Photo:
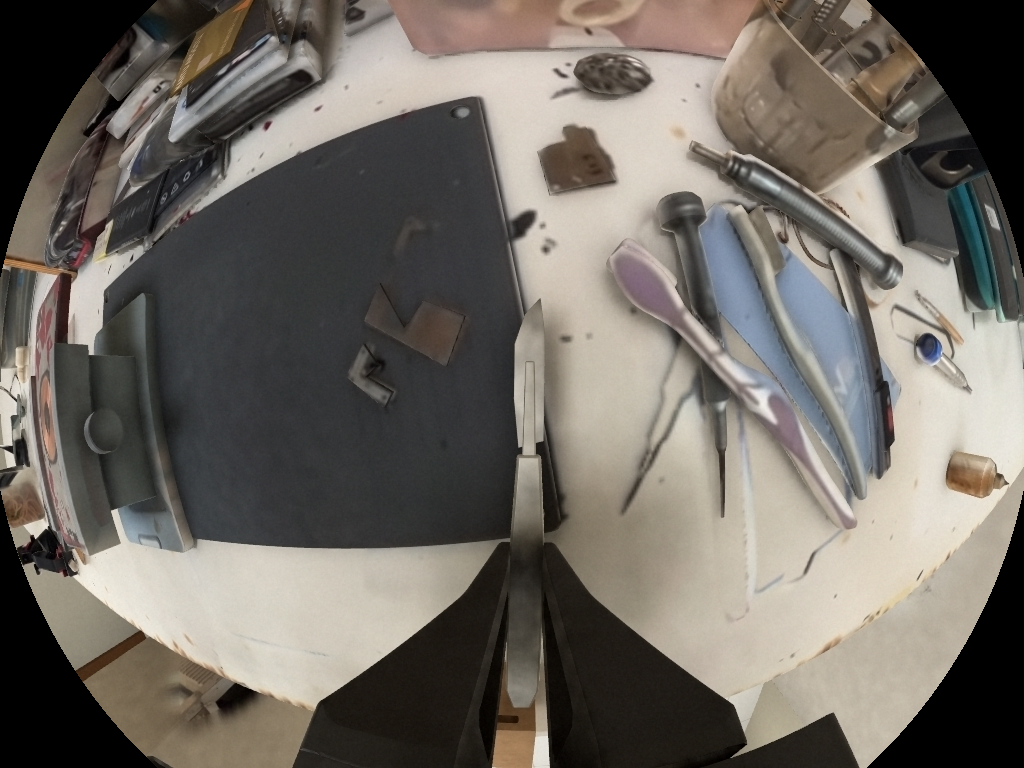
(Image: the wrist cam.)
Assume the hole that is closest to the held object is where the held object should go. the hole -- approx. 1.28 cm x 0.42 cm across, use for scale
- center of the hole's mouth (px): [502, 718]
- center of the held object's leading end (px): [521, 705]
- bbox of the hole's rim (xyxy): [485, 714, 518, 723]
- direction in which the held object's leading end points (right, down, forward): [-0.01, 1.00, -0.06]
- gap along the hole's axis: 10.7 mm
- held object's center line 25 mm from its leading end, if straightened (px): [523, 665]
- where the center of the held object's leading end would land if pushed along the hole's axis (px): [520, 720]
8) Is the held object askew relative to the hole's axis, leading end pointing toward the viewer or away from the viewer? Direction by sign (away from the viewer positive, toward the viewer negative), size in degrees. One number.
-4
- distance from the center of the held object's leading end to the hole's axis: 7.2 mm
